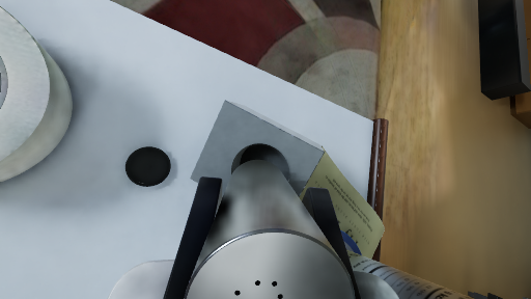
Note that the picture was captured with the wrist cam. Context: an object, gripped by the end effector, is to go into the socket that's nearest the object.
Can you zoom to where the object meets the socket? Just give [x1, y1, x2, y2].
[120, 29, 390, 299]
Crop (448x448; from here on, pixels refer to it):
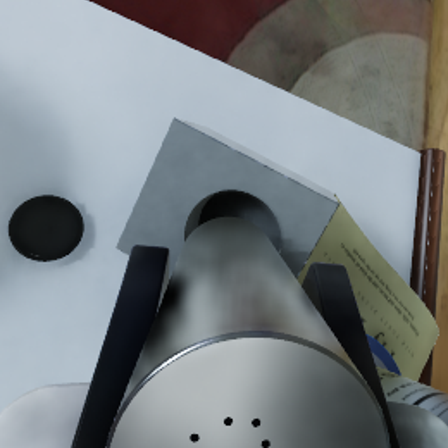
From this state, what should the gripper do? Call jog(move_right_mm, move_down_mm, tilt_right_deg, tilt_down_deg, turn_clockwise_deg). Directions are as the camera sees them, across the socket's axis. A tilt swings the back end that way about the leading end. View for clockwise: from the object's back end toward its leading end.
jog(-0.2, -6.6, -14, 1, 0)
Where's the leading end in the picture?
[227, 264]
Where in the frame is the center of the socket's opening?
[231, 239]
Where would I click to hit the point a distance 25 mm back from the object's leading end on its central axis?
[231, 292]
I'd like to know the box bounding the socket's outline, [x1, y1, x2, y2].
[184, 190, 281, 287]
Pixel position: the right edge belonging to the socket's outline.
[281, 241]
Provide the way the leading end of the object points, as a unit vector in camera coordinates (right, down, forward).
[-0.07, -0.11, 0.99]
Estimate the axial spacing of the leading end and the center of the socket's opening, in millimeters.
7.4 mm
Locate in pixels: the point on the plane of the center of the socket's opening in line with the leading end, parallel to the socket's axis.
[232, 258]
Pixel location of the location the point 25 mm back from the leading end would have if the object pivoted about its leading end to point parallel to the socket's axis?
[207, 294]
